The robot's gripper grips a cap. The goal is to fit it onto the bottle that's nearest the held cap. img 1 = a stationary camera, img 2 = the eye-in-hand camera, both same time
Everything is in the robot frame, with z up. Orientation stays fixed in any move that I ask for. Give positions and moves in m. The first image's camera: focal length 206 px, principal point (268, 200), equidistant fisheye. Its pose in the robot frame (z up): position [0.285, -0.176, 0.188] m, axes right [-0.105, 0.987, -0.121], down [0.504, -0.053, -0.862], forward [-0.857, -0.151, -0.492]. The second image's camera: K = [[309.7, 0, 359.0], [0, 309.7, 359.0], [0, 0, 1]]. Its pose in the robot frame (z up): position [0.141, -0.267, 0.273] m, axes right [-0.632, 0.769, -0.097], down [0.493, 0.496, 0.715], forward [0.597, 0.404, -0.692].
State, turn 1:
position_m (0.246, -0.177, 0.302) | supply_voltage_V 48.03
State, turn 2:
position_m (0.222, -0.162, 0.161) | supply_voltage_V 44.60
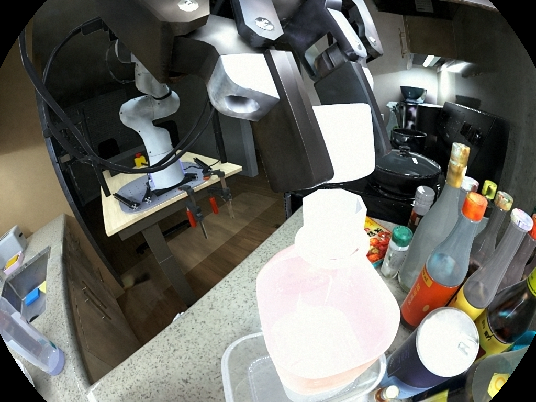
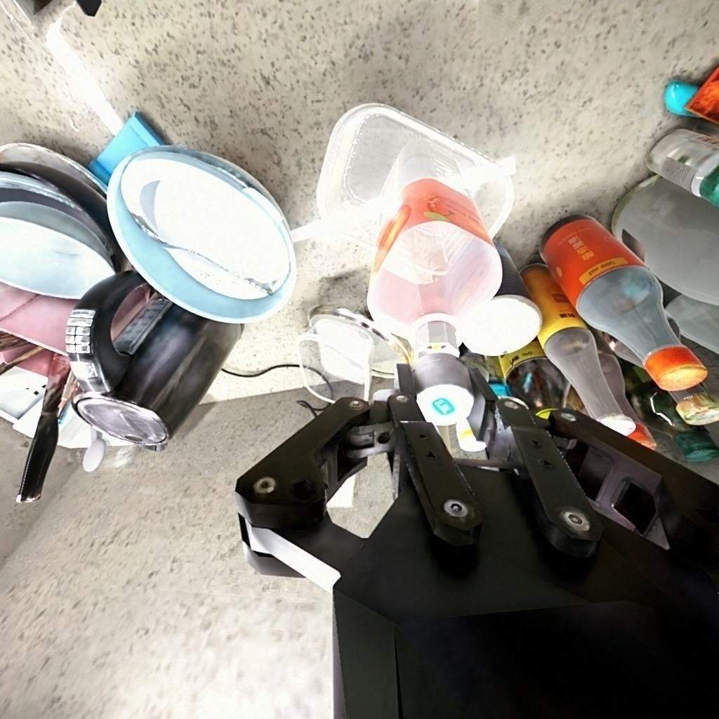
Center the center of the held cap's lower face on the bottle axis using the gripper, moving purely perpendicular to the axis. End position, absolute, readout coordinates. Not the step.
(0.223, -0.160, 0.161)
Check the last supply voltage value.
44.60 V
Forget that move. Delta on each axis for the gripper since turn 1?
(-0.024, 0.015, -0.141)
